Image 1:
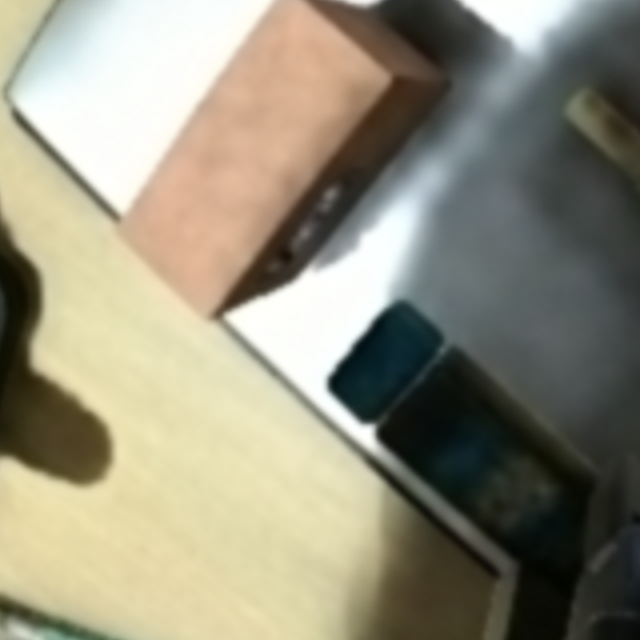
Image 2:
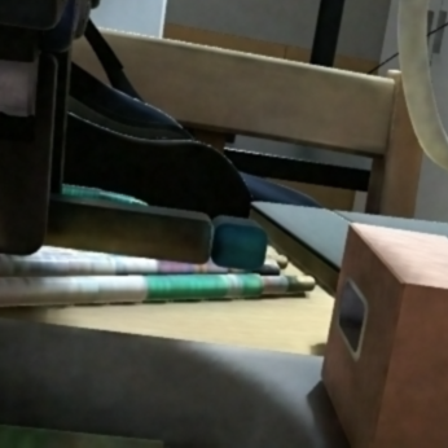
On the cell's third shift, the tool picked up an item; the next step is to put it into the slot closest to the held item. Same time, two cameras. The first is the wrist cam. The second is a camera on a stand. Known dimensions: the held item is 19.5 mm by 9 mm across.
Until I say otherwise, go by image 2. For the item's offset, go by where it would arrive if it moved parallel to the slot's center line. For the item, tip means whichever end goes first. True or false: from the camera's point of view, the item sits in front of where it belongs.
False

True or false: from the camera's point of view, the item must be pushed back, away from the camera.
False

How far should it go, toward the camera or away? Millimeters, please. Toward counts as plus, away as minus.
+1.5 mm

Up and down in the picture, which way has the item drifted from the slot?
Up

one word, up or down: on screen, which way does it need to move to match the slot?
down
